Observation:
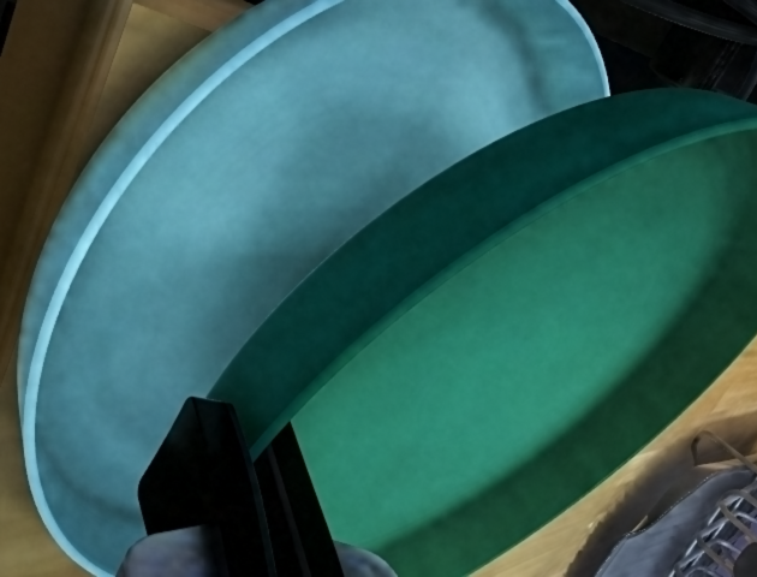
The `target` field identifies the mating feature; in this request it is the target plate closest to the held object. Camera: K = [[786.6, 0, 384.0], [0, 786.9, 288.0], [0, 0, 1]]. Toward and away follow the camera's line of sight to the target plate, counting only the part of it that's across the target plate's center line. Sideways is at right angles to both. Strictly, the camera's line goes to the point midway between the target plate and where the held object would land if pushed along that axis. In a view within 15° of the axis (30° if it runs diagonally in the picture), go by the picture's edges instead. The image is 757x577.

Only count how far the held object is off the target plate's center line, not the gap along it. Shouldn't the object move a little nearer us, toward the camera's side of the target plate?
Yes
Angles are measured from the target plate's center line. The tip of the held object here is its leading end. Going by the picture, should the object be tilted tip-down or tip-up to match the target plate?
tip-down
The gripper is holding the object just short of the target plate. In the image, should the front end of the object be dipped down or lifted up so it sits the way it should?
down
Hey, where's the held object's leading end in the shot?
(481, 370)
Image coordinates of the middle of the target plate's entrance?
(383, 325)
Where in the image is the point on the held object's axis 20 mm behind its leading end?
(528, 430)
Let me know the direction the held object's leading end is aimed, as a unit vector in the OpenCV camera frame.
[-0.51, -0.69, 0.52]
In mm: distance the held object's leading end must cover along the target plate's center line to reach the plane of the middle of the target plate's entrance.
25 mm
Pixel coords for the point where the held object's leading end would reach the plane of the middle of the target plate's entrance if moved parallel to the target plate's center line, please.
(416, 317)
